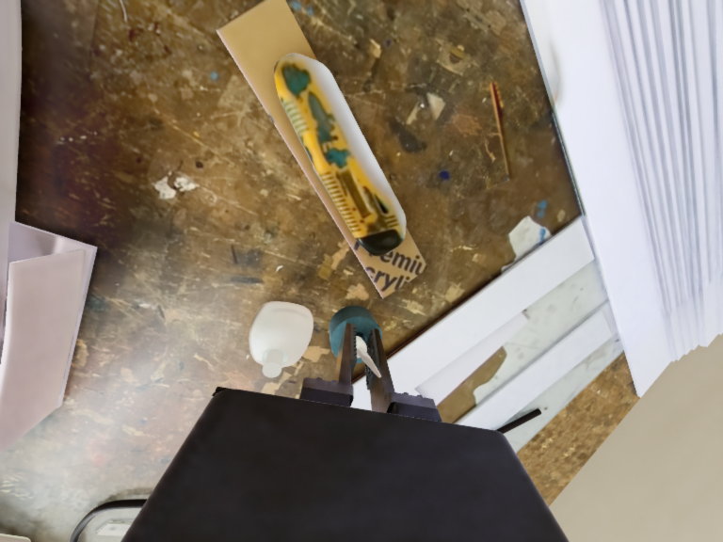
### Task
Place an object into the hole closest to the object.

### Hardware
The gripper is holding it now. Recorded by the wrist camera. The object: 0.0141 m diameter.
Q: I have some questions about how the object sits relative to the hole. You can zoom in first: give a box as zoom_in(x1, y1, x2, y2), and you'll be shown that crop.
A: zoom_in(310, 310, 420, 420)
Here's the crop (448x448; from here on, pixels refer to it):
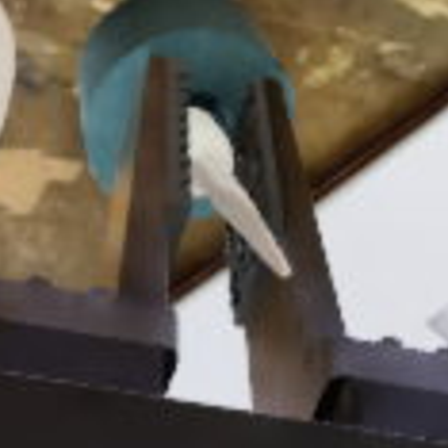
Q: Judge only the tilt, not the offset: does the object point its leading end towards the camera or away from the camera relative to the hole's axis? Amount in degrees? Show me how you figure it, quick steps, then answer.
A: Leading end at (186, 143)
50 mm back along its center line: (237, 211)
If it were straight, that would be at (239, 322)
The difference has a component of 91.1 px towards the camera
At about 5.48 px/mm, that's 91.1 / 5.48 = 16.6 mm
Its back end leans asin(16.6 / 50) = 19° that way, so its leading end points away from the camera
=> away, 19°
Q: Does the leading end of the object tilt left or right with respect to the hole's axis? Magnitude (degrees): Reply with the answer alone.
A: left, 5°
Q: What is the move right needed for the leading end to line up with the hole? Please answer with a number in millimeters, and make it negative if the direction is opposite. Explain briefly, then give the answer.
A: Leading end at (186, 143), hole at (192, 128)
Gap along the axis ≈ 5.4 mm
Pushed straight in, it lands at (181, 129)
Its miss has a component of 10.5 px left
Scale that way ≈ 4.93 px/mm
Offset = 10.5 / 4.93 = 2.1 mm
=> 2.1
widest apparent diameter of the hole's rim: 81 px
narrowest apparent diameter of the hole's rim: 69 px
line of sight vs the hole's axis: 32°
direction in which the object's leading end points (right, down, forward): [-0.18, 0.09, 0.98]
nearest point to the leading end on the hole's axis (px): (197, 142)
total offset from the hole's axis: 2.2 mm
